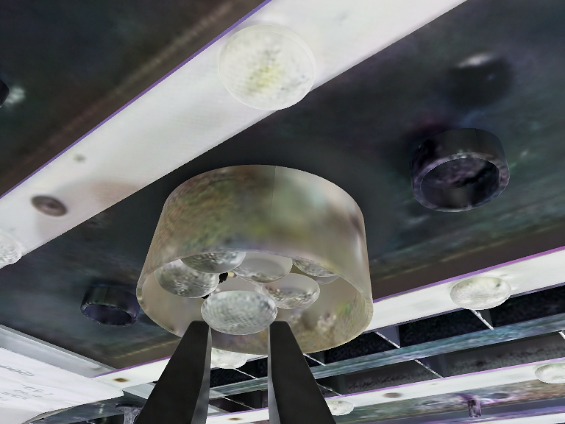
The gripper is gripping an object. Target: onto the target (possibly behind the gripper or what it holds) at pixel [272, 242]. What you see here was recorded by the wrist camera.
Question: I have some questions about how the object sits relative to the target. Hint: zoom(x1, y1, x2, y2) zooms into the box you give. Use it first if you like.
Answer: zoom(180, 190, 340, 350)
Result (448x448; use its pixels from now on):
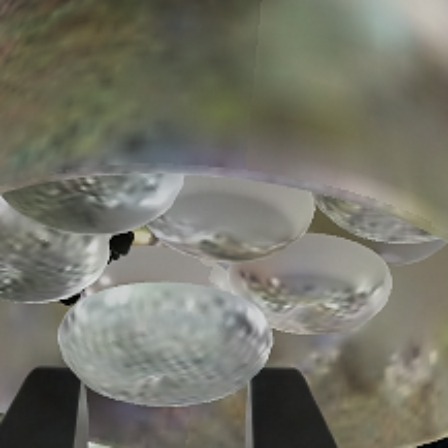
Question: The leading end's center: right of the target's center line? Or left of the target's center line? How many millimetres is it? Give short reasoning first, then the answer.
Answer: Leading end at [166, 329], target at [258, 146]
Gap along the axis ≈ 13.8 mm
Pushed straight on, it lands at [186, 170]
Its miss has a component of 68.2 px left
Scale that way ≈ 12.72 px/mm
Offset = 68.2 / 12.72 = 5.4 mm
Answer: Left, 5.4 mm
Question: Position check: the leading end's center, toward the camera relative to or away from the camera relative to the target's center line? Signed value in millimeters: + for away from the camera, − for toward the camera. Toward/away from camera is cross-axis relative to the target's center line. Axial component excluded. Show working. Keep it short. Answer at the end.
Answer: Leading end at [166, 329], target at [258, 146]
Gap along the axis ≈ 13.8 mm
Pushed straight on, it lands at [186, 170]
Its miss has a component of 32.4 px away from the camera
Scale that way ≈ 6.85 px/mm
Offset = 32.4 / 6.85 = 4.7 mm
Answer: +4.7
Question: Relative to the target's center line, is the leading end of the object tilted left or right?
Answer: Left
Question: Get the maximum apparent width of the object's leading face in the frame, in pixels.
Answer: 213 px
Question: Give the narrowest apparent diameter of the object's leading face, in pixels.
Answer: 92 px
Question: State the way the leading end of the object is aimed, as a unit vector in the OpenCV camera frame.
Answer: [-0.02, -0.81, 0.59]
